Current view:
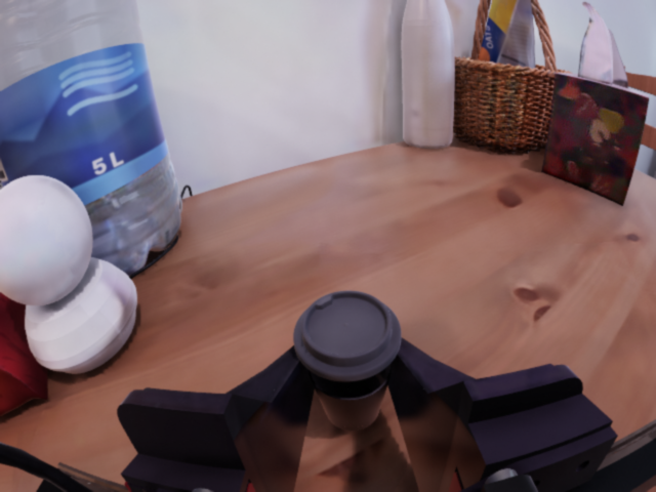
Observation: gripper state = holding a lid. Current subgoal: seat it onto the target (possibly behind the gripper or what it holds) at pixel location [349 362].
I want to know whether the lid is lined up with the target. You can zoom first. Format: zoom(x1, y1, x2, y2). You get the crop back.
zoom(260, 280, 420, 440)
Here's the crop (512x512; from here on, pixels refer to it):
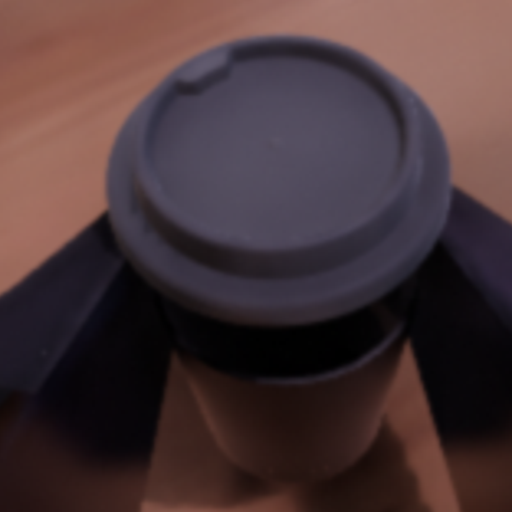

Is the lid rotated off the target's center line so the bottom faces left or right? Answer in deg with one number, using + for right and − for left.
0

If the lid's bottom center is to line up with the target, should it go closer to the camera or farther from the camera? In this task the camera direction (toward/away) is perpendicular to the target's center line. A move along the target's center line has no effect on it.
Closer

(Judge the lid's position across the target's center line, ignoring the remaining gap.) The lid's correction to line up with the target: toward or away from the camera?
Toward

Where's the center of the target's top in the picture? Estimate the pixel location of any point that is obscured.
(286, 265)

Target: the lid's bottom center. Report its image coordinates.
(278, 180)

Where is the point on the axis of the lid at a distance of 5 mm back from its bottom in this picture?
(276, 150)

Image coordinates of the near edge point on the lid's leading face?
(288, 327)

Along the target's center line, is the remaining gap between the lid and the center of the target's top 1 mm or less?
No

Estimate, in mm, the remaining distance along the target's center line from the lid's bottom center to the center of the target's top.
11.6 mm

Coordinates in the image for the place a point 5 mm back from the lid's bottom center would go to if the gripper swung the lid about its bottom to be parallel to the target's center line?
(276, 150)

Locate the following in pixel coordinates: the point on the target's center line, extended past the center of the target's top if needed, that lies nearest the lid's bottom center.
(282, 203)

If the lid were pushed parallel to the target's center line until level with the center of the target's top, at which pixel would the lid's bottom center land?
(283, 243)
